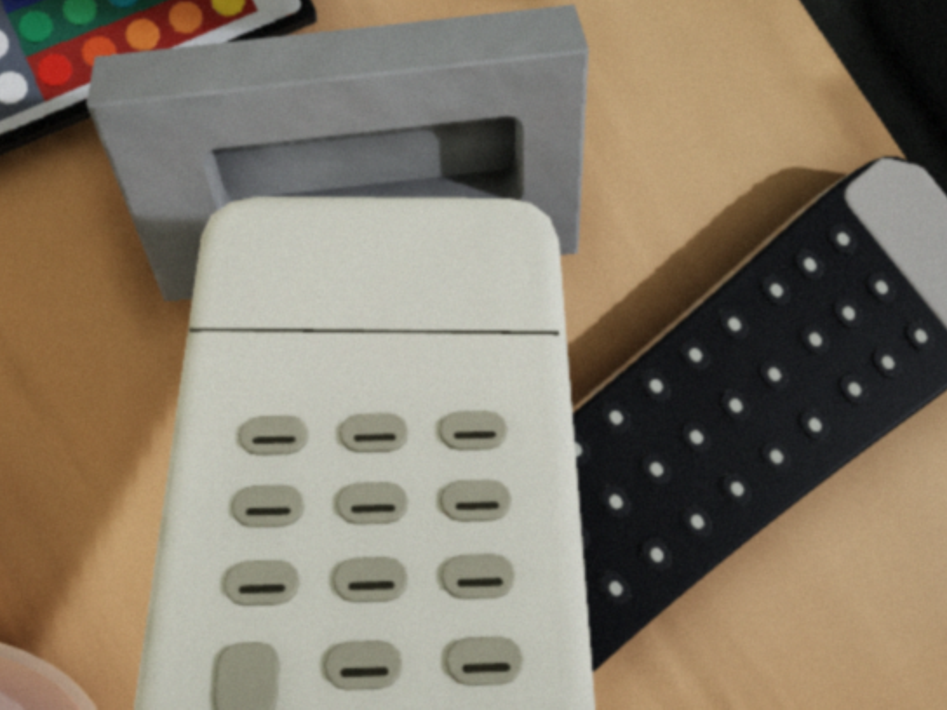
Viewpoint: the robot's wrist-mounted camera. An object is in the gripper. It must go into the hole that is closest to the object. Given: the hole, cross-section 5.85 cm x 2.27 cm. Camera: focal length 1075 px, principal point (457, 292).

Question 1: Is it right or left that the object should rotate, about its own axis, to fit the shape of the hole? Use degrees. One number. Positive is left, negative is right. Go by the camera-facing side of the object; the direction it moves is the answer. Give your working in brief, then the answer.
Across its leading end, its midline runs from (235, 228) to (528, 228)
Matched to the hole, that would run from (237, 234) to (528, 222)
So it's rolled about 4° right
Answer: 4

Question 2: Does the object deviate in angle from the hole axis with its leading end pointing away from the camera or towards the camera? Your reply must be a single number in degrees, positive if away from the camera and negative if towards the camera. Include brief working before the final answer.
Leading end at (382, 228)
50 mm back along its center line: (375, 508)
If it were straight, that would be at (406, 485)
The difference has a component of 23.2 px away from the camera
At about 3.67 px/mm, that's 23.2 / 3.67 = 6.3 mm
Its tail end leans asin(6.3 / 50) = 7° that way, so its leading end points towards the camera
Answer: -7

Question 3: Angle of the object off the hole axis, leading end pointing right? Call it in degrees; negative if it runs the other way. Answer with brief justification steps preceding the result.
Leading end at (382, 228)
50 mm back along its center line: (375, 508)
If it were straight, that would be at (406, 485)
The difference has a component of 33.1 px left
At about 7.16 px/mm, that's 33.1 / 7.16 = 4.6 mm
Its tail end leans asin(4.6 / 50) = 5° that way, so its leading end points right
Answer: 5

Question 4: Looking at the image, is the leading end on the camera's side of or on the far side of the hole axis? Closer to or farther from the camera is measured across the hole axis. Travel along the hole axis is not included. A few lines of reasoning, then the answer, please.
Leading end at (382, 228), hole at (369, 178)
Gap along the axis ≈ 21.8 mm
Pushed straight in, it lands at (374, 143)
Its miss has a component of 35.0 px towards the camera
Scale that way ≈ 4.07 px/mm
Offset = 35.0 / 4.07 = 8.6 mm
Answer: camera's side

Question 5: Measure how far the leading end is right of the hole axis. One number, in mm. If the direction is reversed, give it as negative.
1.6

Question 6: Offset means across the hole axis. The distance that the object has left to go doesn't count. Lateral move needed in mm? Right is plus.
-1.6 mm

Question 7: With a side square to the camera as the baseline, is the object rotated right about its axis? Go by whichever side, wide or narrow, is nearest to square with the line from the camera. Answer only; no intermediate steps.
no

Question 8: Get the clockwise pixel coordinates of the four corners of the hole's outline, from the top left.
(198, 150), (523, 114), (523, 204), (225, 238)

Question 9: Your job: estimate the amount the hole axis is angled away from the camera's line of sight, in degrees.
43

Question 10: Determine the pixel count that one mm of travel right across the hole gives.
5.3
